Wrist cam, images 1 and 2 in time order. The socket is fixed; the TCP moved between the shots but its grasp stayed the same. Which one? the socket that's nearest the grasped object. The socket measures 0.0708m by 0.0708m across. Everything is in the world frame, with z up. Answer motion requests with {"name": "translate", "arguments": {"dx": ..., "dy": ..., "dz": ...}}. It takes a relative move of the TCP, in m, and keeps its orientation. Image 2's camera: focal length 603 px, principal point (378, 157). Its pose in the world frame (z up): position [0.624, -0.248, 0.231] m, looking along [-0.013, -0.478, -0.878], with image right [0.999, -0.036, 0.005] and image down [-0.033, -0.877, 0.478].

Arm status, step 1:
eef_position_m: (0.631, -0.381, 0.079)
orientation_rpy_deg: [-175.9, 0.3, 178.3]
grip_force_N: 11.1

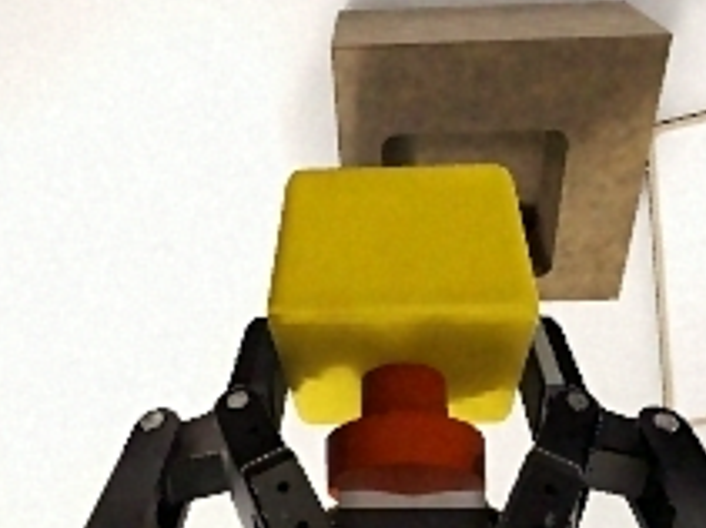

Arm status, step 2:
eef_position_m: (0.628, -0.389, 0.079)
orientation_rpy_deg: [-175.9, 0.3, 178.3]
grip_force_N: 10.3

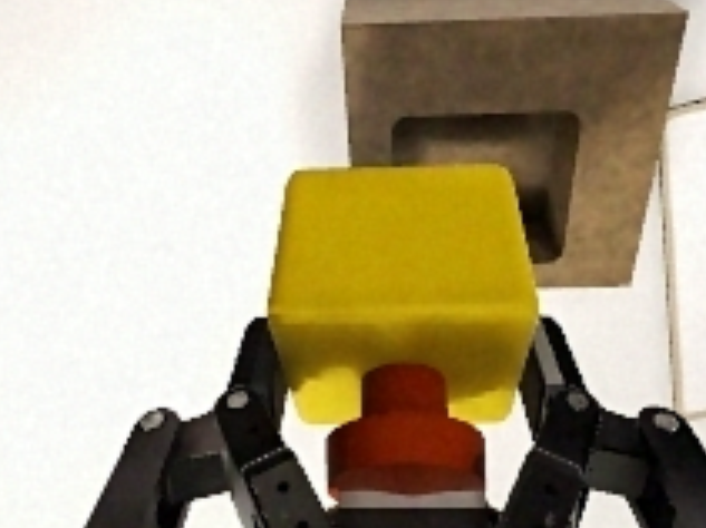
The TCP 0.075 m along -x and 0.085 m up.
{"name": "translate", "arguments": {"dx": -0.075, "dy": 0.000, "dz": 0.085}}

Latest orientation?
[-175.9, 0.3, 178.3]

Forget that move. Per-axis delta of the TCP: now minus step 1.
(-0.003, -0.008, 0.000)
